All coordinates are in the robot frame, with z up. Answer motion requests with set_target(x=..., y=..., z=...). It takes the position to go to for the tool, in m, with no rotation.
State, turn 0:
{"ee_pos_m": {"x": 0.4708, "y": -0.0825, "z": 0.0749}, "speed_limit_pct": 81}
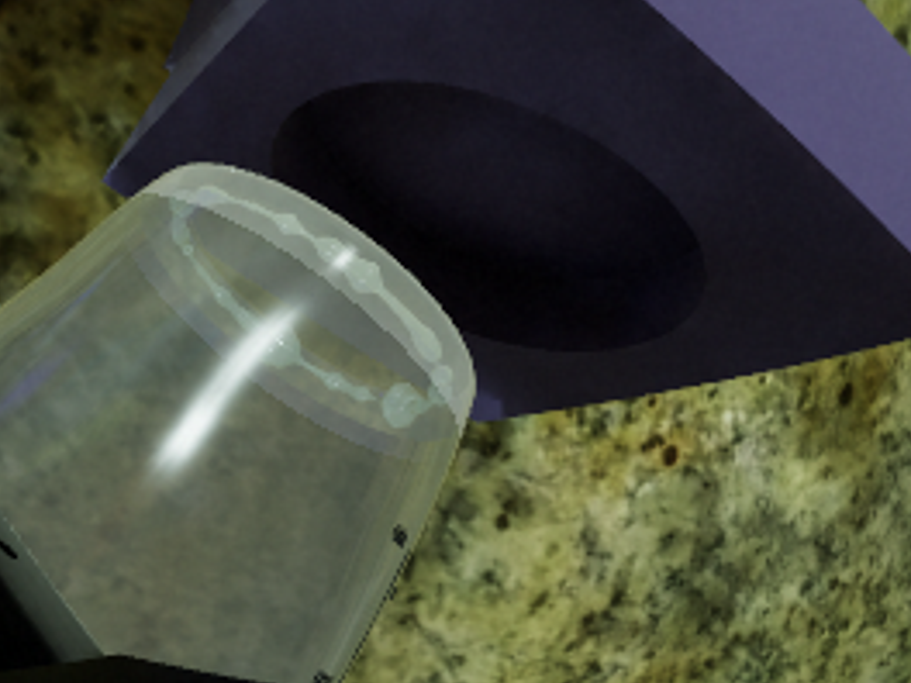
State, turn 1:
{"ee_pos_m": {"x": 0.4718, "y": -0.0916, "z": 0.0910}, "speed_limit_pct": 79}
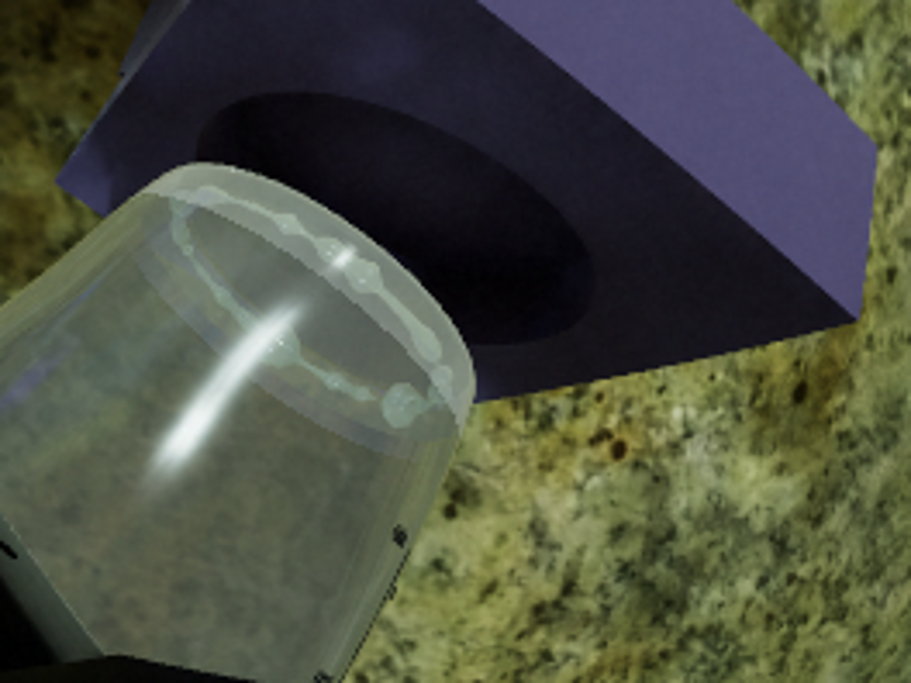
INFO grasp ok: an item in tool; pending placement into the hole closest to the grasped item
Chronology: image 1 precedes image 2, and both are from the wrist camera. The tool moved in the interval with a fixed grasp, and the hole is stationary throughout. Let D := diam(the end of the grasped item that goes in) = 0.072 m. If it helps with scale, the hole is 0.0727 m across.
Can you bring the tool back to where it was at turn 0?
set_target(x=0.4708, y=-0.0825, z=0.0749)
